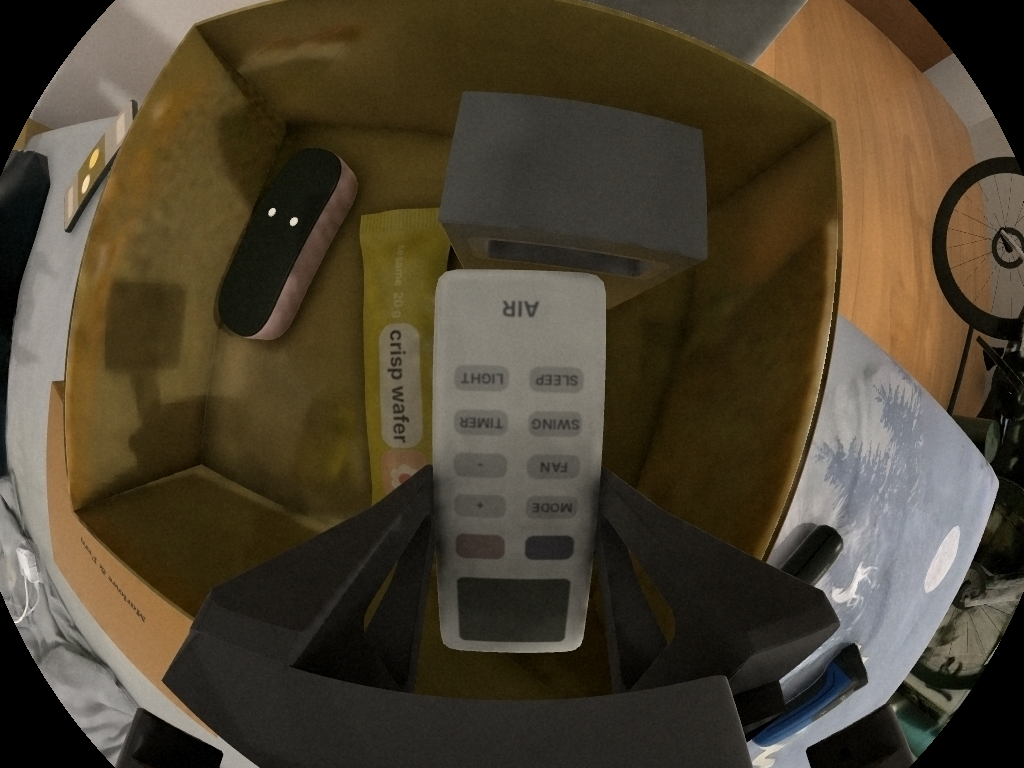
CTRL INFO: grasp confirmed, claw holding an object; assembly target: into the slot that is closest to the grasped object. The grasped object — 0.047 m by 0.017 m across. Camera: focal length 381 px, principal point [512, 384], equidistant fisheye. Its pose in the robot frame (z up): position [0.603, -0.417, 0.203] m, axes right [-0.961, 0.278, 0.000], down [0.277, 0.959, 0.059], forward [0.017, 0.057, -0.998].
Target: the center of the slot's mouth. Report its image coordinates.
[567, 258]
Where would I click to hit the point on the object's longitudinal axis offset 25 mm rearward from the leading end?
[519, 361]
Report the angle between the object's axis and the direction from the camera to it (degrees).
75.7
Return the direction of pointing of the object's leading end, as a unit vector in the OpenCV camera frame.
[0.02, -1.00, -0.04]
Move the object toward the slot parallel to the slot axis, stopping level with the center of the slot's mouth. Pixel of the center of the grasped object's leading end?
[523, 250]
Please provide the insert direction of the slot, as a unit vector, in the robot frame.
[-0.38, -0.93, 0.00]
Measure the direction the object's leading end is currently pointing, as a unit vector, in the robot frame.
[-0.30, -0.95, -0.02]
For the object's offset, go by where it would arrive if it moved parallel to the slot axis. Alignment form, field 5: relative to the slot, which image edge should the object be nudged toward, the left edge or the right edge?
Right edge
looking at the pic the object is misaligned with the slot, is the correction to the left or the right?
to the right
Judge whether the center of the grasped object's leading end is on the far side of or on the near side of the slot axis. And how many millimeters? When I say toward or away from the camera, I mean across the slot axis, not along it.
4 mm to the near side
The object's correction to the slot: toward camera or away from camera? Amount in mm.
Away from camera, 4 mm.
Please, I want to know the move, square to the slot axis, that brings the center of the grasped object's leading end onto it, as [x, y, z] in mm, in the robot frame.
[-12.4, 5.1, -3.3]
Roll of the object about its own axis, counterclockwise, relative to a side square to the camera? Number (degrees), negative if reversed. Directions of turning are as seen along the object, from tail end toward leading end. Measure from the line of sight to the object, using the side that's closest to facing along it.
-1.0
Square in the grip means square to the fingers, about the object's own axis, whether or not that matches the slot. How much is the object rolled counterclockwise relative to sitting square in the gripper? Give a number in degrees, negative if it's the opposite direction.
0.6
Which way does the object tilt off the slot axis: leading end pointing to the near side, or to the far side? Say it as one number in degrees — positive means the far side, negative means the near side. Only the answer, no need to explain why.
1.0
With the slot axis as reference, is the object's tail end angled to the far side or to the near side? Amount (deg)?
1.0° to the near side
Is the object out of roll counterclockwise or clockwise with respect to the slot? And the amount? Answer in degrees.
0.3° counterclockwise
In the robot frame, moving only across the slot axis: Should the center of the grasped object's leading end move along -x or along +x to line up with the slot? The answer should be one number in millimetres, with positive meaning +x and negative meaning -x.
-12
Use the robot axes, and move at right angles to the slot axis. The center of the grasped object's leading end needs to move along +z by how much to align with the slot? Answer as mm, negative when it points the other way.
-3
